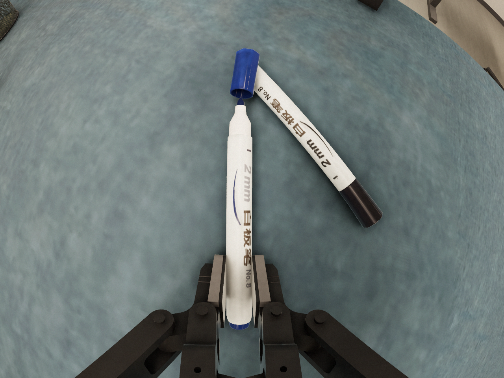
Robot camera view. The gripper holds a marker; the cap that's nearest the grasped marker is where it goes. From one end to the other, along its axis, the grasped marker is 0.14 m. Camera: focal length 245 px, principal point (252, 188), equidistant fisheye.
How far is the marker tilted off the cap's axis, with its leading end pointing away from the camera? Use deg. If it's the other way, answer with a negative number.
1.3
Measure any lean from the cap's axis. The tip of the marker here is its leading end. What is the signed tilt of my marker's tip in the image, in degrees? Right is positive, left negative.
-6.9°
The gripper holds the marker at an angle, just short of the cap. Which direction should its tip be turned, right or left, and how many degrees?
Right, 6.9 degrees
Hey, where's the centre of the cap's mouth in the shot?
(241, 93)
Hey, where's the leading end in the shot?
(240, 98)
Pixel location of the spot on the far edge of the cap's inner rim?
(240, 98)
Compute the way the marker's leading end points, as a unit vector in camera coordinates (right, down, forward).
[0.00, -1.00, 0.08]
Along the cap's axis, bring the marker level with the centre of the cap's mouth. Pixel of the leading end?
(241, 93)
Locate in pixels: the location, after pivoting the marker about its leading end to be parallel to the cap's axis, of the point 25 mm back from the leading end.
(234, 135)
